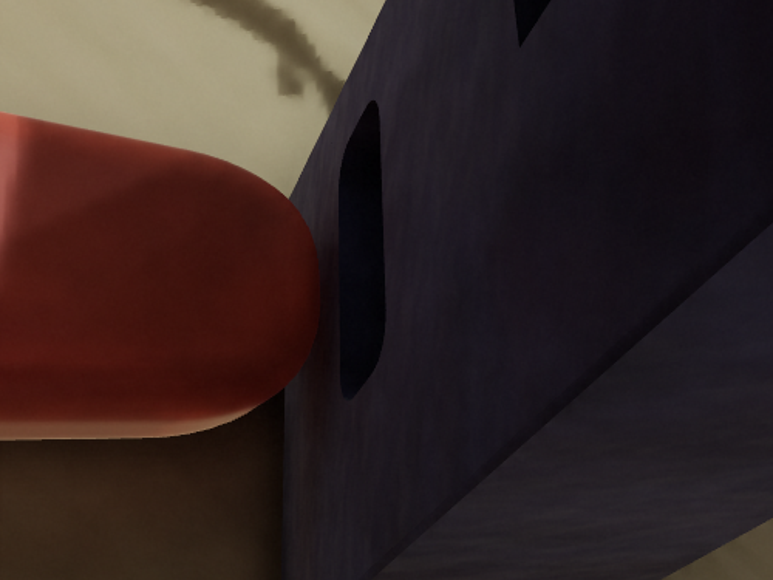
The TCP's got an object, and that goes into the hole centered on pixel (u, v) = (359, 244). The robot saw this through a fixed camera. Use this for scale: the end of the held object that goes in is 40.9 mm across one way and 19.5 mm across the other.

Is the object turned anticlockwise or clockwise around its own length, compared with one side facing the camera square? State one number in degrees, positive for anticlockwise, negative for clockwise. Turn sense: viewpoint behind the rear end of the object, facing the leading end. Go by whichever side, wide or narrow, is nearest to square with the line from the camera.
22
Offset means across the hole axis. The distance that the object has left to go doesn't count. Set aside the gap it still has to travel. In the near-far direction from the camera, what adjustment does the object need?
Move it nearer the camera.
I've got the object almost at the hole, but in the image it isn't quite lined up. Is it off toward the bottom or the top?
bottom
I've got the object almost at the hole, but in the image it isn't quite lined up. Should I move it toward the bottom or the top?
top
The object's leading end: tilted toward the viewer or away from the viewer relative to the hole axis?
away
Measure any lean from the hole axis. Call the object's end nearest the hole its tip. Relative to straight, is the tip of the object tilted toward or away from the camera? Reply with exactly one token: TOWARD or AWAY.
AWAY
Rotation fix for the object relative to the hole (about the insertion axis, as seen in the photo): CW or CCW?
CCW
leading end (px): (300, 301)
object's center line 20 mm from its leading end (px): (168, 288)
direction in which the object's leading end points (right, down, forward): [0.78, 0.17, 0.61]
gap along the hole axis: 3 mm
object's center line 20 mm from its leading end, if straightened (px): (162, 288)
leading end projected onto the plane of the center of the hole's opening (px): (317, 303)
